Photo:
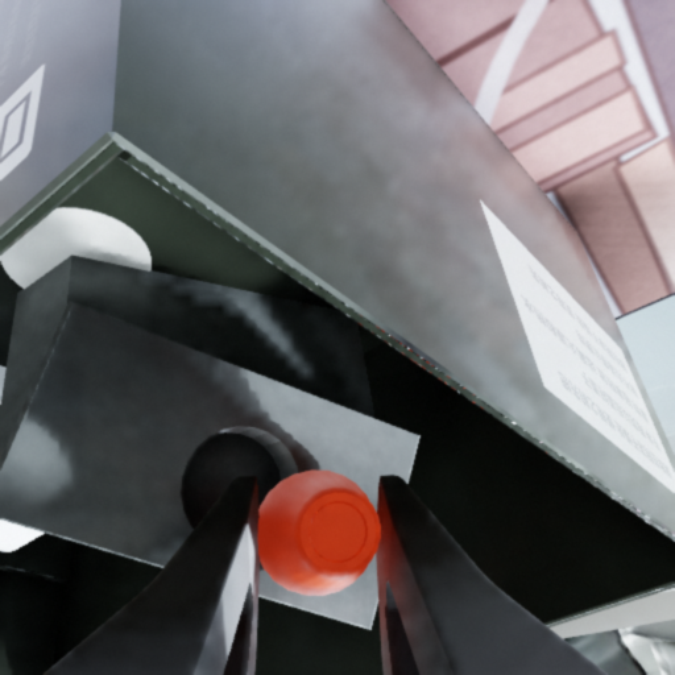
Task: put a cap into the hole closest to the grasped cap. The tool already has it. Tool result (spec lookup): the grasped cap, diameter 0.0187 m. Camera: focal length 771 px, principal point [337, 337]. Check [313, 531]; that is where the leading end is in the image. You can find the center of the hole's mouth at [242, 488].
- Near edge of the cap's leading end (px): [252, 533]
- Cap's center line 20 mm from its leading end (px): [324, 531]
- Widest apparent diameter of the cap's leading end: 124 px
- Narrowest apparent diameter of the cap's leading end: 117 px
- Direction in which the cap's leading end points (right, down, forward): [-0.11, 0.24, 0.96]

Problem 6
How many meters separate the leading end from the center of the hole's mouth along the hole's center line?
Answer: Hard to tell from nearly end-on: about 0.0000 to 0.0120 m. A side view would help.
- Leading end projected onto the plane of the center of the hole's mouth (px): [306, 531]

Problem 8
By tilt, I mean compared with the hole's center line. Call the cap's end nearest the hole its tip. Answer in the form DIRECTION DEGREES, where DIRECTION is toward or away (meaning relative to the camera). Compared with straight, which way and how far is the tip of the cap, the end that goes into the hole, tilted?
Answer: away 15

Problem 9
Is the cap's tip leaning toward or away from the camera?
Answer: It's leaning away from the camera.

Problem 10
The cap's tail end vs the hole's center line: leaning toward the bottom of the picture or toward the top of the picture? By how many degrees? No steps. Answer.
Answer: 1° up

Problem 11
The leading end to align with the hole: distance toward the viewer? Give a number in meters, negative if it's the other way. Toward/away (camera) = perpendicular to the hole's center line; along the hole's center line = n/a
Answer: 0.0105

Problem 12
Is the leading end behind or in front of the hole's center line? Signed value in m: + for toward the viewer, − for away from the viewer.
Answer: -0.0105
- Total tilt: 15°
